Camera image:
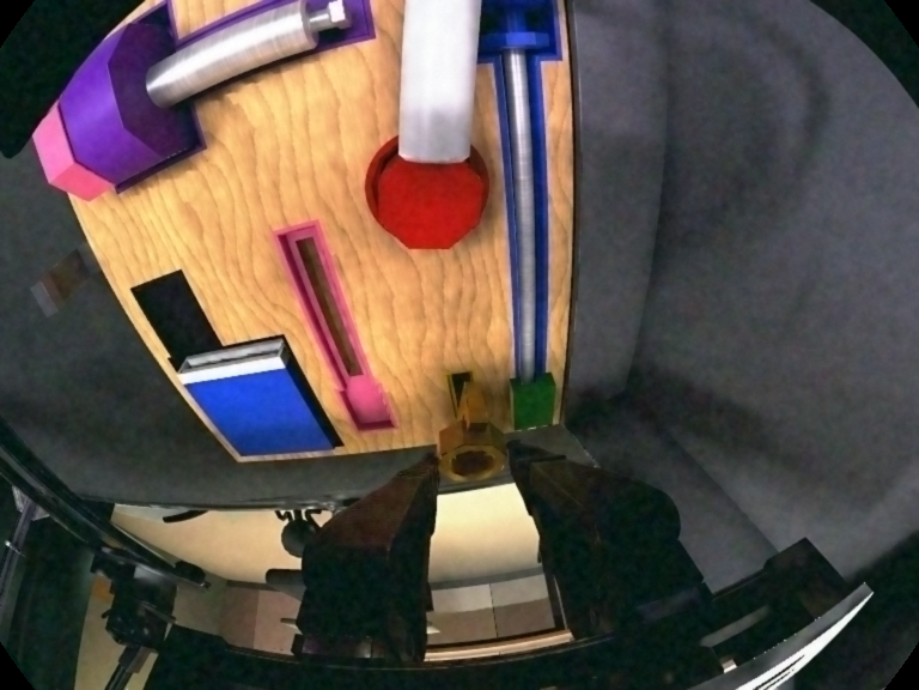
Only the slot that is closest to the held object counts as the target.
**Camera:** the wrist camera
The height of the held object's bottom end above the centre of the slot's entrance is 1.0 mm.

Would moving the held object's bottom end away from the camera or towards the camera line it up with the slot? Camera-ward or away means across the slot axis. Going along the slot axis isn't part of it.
Towards

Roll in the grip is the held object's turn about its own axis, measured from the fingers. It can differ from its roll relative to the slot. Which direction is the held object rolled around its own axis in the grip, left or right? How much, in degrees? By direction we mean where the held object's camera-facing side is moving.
12° right

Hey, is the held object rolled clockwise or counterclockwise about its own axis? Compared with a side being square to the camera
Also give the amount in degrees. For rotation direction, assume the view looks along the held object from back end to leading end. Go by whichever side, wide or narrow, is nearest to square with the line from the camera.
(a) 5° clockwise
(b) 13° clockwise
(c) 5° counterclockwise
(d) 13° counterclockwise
b

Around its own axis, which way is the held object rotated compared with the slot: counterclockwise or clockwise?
Clockwise

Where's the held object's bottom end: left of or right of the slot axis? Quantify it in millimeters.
0.1 mm right
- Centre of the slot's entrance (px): [464, 405]
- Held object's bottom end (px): [466, 410]
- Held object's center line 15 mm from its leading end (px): [469, 438]
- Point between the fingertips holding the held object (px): [471, 455]
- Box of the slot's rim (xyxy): [447, 372, 479, 432]
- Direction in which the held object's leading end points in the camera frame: [-0.08, -0.63, 0.78]
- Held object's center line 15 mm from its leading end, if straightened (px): [469, 438]
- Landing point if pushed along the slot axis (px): [465, 409]
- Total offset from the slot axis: 2.7 mm
